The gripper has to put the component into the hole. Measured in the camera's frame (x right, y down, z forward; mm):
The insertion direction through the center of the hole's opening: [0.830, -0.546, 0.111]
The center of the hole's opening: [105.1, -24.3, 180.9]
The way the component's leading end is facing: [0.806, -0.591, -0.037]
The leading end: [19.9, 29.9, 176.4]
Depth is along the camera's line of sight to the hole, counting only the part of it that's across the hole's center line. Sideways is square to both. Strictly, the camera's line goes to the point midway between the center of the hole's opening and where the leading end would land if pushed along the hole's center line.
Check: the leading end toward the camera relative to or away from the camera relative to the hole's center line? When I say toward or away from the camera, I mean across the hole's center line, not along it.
away
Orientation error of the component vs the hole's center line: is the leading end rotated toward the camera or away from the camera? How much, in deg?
toward, 9°
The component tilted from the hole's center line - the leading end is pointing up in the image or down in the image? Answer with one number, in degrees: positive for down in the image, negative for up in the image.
-1
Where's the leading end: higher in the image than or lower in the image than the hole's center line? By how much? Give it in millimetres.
higher, 3.0 mm
